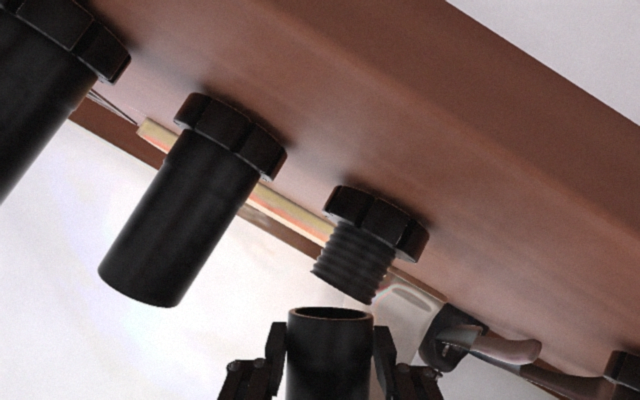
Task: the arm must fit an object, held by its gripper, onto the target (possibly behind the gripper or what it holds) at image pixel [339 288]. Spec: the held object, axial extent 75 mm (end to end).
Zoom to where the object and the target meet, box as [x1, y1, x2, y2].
[230, 190, 440, 400]
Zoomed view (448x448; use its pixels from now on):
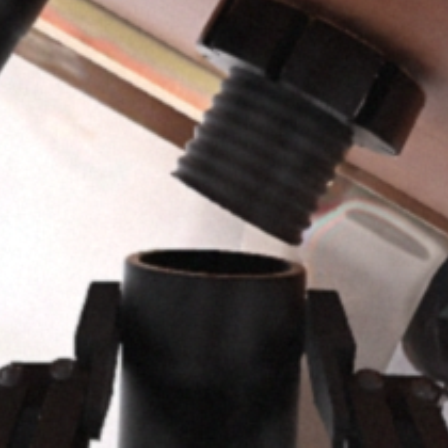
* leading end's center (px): [215, 261]
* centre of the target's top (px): [233, 209]
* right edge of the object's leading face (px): [306, 267]
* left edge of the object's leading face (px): [125, 255]
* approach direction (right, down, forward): [0.49, -0.86, 0.14]
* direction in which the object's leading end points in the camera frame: [0.05, -0.98, 0.17]
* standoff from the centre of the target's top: 13 mm
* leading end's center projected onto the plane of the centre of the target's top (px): [240, 213]
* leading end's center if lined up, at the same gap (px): [207, 256]

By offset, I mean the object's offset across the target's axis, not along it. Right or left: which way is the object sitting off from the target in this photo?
right

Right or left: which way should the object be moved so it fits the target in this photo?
left

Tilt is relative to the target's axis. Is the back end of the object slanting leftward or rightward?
It slants rightward.
